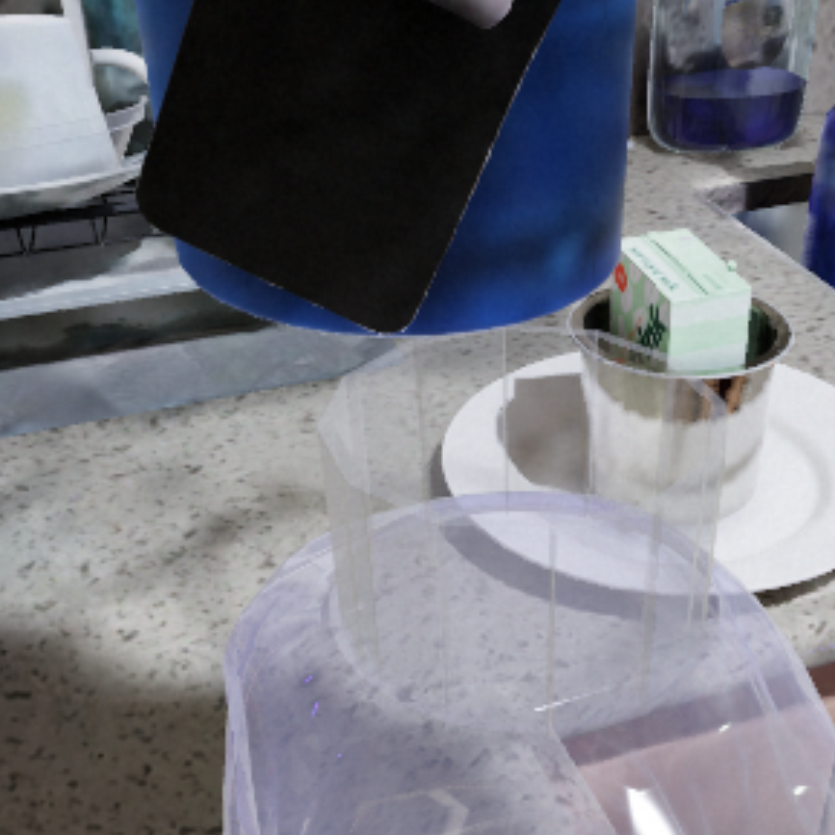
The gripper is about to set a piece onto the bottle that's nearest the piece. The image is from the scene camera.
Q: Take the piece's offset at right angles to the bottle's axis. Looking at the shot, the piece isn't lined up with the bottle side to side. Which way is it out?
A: Left
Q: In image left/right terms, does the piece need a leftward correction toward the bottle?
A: No
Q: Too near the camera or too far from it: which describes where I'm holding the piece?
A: Too far from it.
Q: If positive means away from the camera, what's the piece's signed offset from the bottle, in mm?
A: +19.3 mm
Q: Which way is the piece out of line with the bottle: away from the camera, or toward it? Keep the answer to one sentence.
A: It is out of line away from the camera.
